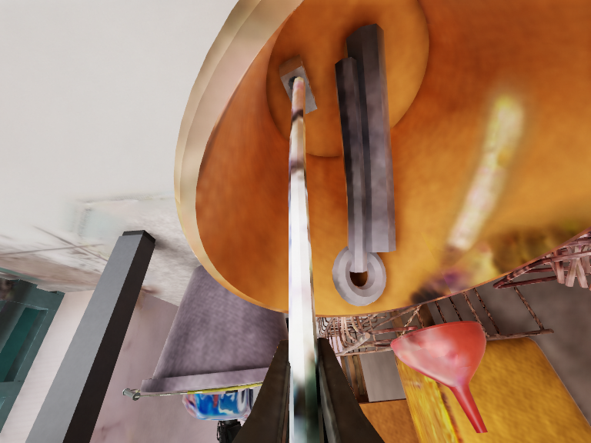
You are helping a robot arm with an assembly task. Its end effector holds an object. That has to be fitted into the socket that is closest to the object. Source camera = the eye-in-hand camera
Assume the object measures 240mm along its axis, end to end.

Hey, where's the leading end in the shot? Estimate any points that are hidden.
(299, 83)
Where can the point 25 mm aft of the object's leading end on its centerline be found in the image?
(299, 98)
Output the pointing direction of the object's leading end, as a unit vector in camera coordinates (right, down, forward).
[0.00, -0.85, 0.53]
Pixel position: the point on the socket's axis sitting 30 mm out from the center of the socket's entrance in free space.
(297, 100)
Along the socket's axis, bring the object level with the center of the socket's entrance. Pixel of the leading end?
(299, 82)
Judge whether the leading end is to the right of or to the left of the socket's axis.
Right
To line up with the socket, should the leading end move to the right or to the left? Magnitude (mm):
4 mm left
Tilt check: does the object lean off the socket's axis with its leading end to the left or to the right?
Right
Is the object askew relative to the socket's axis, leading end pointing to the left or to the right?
Right
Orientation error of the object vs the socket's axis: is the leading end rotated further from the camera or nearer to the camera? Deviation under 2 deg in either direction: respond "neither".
neither
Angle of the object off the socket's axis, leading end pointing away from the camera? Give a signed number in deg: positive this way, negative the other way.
-1
